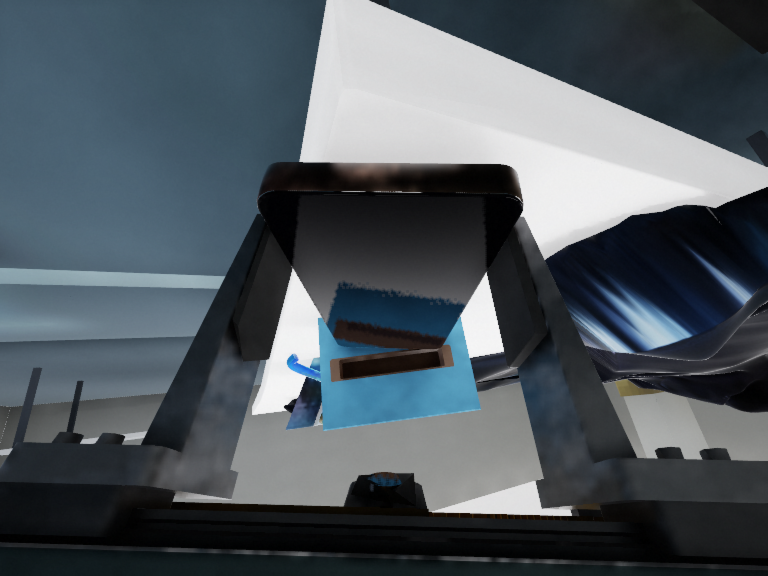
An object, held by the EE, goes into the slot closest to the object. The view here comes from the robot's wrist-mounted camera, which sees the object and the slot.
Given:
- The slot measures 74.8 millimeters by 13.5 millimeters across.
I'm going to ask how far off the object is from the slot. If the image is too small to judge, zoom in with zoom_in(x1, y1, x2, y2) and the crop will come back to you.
zoom_in(240, 120, 580, 460)
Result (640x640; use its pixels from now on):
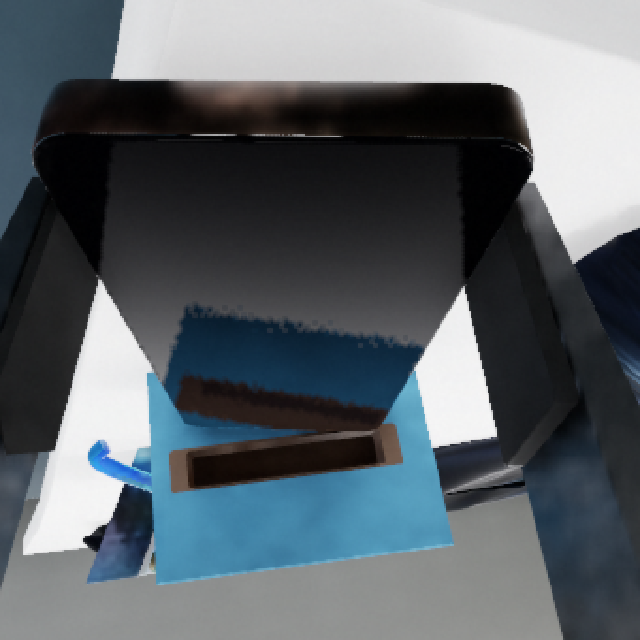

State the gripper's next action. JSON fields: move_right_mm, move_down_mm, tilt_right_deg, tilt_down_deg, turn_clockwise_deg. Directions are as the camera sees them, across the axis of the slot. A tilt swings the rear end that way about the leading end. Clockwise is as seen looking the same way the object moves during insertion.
{"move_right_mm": 1.5, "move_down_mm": 15.2, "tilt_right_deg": 0, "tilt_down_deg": 4, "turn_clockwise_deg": -9}
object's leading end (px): (281, 415)
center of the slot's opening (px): (285, 457)
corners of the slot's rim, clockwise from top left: (186, 451), (379, 427), (385, 462), (188, 487)
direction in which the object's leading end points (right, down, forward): [0.02, 0.42, 0.91]
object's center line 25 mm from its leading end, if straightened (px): (282, 400)
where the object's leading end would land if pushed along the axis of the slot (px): (281, 417)
